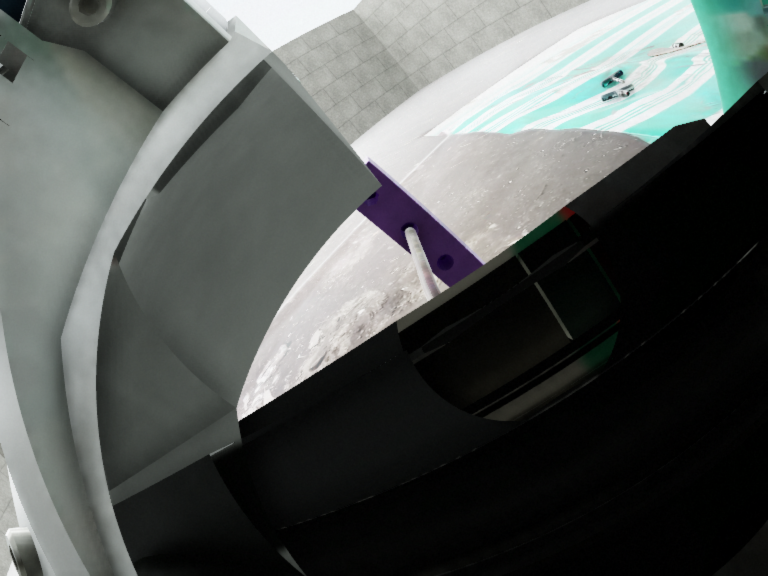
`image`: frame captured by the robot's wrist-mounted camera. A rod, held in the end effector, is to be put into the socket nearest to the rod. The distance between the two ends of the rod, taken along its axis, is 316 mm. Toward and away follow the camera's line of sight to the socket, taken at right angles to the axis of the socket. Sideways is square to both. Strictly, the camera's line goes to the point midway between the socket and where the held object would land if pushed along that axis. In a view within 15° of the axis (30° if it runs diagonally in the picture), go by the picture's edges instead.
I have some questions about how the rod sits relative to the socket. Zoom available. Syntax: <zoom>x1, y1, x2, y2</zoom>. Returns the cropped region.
<zoom>340, 170, 440, 270</zoom>
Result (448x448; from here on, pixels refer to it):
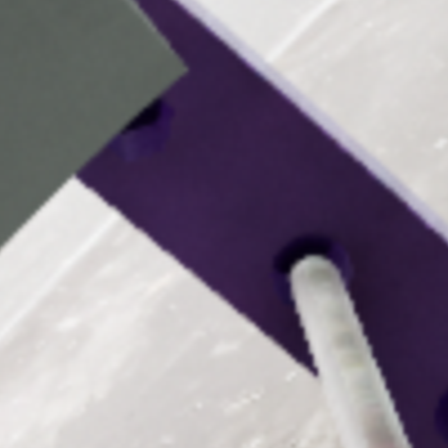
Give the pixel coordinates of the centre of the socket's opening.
(311, 273)
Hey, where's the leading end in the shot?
(312, 273)
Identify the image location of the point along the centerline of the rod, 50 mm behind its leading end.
(370, 416)
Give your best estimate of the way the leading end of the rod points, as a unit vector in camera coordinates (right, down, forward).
[-0.09, -0.49, 0.86]
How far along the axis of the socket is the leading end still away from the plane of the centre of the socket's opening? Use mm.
0.6 mm
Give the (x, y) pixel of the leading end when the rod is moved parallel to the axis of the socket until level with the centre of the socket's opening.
(311, 272)
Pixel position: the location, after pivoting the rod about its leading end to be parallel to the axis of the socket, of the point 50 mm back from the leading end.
(367, 393)
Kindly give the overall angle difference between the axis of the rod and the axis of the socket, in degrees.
4 degrees
